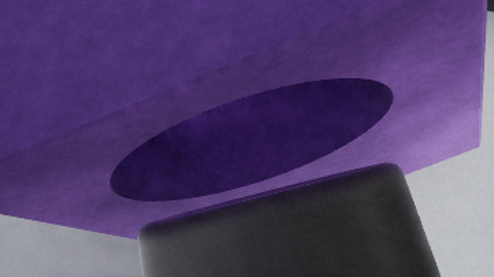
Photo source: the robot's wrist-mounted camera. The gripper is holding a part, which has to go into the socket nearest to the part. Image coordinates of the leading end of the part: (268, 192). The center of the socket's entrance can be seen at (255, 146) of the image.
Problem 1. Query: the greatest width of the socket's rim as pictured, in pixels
297 px
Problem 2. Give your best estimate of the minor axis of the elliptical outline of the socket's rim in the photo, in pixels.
85 px
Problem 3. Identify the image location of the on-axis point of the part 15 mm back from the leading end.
(284, 256)
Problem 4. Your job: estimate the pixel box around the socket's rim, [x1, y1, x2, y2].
[110, 78, 392, 201]
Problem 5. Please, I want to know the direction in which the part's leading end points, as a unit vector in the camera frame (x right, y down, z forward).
[-0.25, -0.97, 0.07]
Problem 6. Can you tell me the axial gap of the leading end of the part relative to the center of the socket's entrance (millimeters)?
14 mm
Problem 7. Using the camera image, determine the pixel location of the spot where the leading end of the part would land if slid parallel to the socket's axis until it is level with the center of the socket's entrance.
(249, 135)
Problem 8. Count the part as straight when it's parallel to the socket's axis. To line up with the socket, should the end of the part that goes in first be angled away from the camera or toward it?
away
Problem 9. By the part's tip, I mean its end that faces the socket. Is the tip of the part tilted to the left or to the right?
The tip is tilted to the right.
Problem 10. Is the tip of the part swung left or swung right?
It's swung right.
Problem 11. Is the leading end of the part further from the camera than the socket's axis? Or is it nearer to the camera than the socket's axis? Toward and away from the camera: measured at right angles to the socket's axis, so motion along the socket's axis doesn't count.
Nearer
